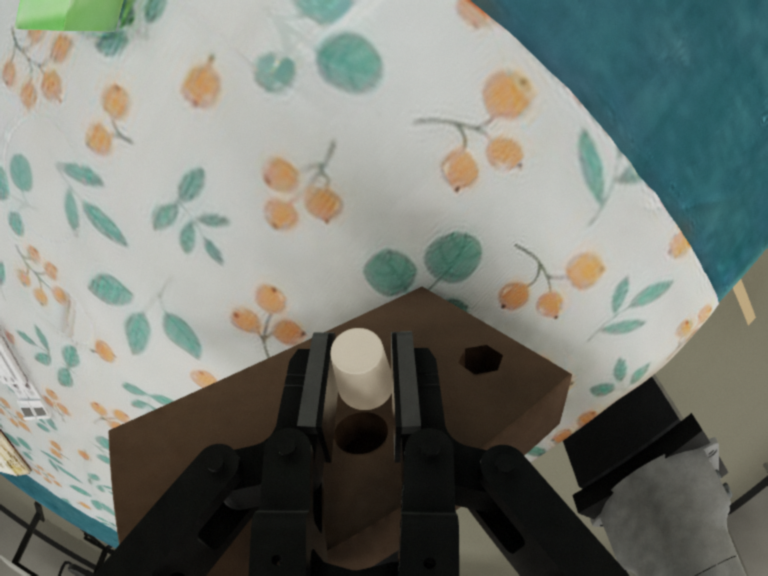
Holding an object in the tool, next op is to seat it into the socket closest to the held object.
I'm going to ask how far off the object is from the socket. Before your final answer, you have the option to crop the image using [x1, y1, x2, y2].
[260, 280, 510, 530]
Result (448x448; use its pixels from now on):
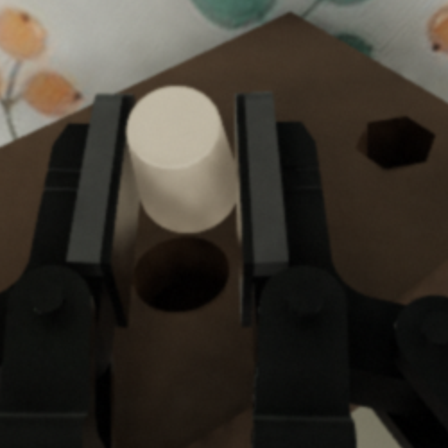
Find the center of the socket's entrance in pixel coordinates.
(180, 272)
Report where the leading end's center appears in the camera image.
(189, 186)
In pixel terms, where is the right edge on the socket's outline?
(228, 261)
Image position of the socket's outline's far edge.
(172, 238)
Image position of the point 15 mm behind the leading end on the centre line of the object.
(180, 155)
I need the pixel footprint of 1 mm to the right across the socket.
4.4
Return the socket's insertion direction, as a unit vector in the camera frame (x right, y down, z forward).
[0.13, 0.86, 0.50]
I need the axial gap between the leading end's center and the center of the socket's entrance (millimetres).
27.0
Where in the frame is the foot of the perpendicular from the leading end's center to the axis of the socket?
(158, 189)
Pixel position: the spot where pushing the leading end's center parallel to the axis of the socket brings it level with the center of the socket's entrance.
(208, 270)
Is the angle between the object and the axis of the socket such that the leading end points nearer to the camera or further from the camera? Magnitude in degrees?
24° further
